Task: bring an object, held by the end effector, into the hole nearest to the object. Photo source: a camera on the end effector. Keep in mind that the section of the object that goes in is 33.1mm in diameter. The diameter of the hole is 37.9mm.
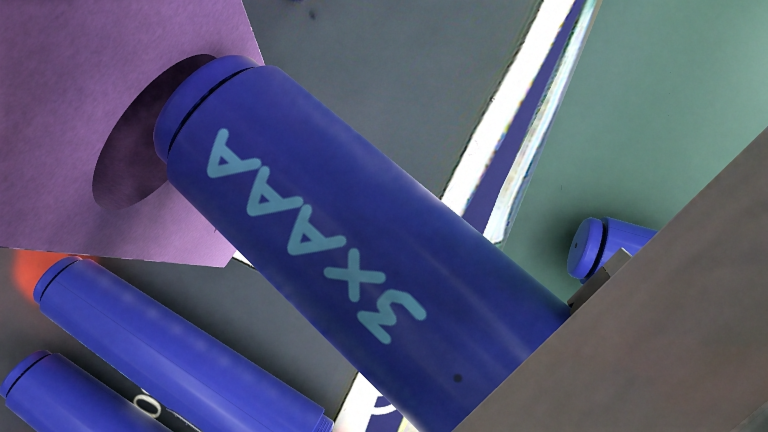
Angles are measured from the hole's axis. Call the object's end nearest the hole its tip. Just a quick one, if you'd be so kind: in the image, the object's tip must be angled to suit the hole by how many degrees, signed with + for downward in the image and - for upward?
+7°

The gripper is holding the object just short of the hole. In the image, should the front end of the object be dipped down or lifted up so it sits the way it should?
down

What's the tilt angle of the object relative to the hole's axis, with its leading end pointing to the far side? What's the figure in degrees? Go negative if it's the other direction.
4

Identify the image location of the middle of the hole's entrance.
(164,134)

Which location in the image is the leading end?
(201,102)

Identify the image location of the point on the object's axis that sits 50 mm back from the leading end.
(381,266)

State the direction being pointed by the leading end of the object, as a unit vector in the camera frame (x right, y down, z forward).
[-0.74, -0.66, 0.08]

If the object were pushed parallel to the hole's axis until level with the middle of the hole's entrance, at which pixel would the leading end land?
(192,97)
